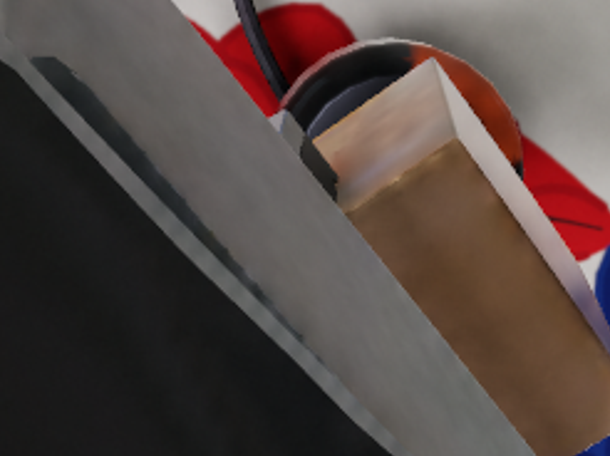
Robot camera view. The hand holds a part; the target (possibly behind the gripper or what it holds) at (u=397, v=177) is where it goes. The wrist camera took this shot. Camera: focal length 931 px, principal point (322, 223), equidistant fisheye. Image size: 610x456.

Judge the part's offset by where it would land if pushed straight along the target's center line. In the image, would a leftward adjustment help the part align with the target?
No

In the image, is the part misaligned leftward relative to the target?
Yes

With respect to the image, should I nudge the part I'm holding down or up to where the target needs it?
up

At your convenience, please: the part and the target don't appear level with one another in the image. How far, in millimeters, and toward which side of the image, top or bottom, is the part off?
Toward the bottom, 11.1 mm

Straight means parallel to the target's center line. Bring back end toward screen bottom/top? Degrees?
Toward screen top, 8°

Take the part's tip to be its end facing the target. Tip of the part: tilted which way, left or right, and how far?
5° to the right

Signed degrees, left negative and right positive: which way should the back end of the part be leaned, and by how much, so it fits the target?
+5°

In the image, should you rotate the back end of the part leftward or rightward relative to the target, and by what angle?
Rightward, 5°
